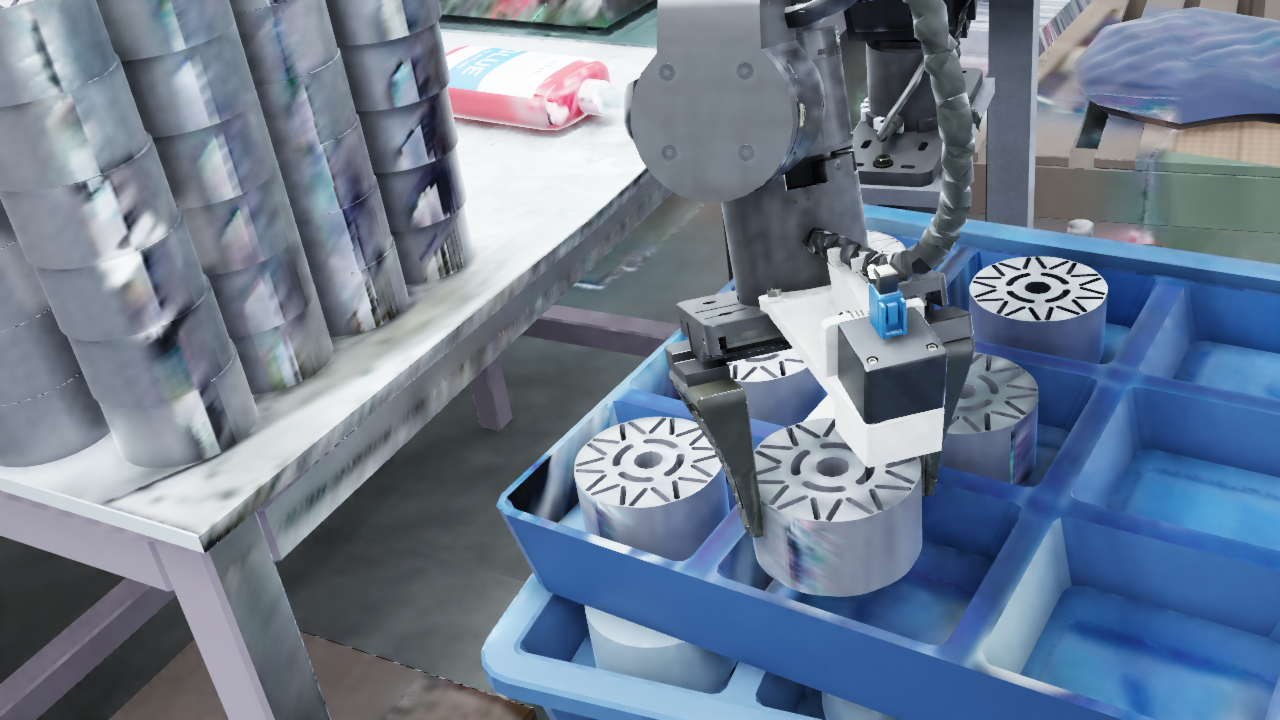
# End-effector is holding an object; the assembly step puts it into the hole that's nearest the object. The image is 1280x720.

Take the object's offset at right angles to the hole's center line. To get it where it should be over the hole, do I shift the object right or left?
right
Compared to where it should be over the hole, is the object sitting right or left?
left
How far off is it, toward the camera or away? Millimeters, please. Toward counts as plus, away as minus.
+4.2 mm
